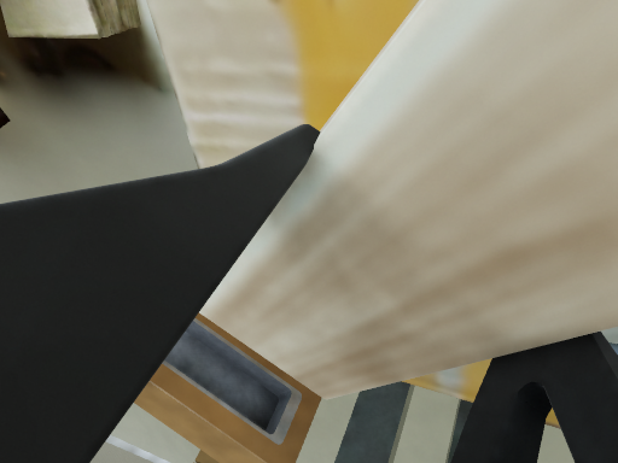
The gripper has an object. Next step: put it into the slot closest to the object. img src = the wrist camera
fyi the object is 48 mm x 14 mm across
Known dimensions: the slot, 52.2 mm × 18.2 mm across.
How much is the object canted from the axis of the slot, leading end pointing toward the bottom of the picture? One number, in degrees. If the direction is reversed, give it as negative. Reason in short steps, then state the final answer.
Leading end at (268, 334)
50 mm back along its center line: (346, 284)
If it were straight, that would be at (365, 258)
The difference has a component of 29.6 px toward the bottom of the picture
At about 4.15 px/mm, that's 29.6 / 4.15 = 7.1 mm
Its back end leans asin(7.1 / 50) = 8° that way, so its leading end points toward the top of the picture
Final answer: -8
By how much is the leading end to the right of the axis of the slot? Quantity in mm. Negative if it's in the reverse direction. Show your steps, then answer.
Leading end at (268, 334), slot at (221, 369)
Gap along the axis ≈ 36.5 mm
Pushed straight in, it lands at (223, 370)
Its miss has a component of 1.7 px to the right
Scale that way ≈ 2.72 px/mm
Offset = 1.7 / 2.72 = 0.6 mm
Final answer: 0.6
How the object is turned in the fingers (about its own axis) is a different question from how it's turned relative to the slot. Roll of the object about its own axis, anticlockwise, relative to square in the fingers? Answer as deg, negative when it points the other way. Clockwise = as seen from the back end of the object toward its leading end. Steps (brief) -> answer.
Across its leading end, its midline runs from (201, 288) to (336, 381)
Square in the fingers, that would run from (200, 289) to (336, 380)
So it's rolled about 1° clockwise
Final answer: -1
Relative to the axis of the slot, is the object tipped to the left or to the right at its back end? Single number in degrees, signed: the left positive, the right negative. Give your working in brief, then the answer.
Leading end at (268, 334)
50 mm back along its center line: (346, 284)
If it were straight, that would be at (365, 258)
The difference has a component of 21.7 px to the left
At about 4.03 px/mm, that's 21.7 / 4.03 = 5.4 mm
Its back end leans asin(5.4 / 50) = 6° that way, so its leading end points to the right
Final answer: 6
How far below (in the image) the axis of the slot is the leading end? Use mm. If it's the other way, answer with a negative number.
0.1
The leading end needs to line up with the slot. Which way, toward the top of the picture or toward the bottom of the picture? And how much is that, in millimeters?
0.1 mm up
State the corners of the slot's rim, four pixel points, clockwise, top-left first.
(173, 306), (293, 391), (272, 436), (145, 347)
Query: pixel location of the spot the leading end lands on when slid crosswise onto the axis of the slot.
(266, 334)
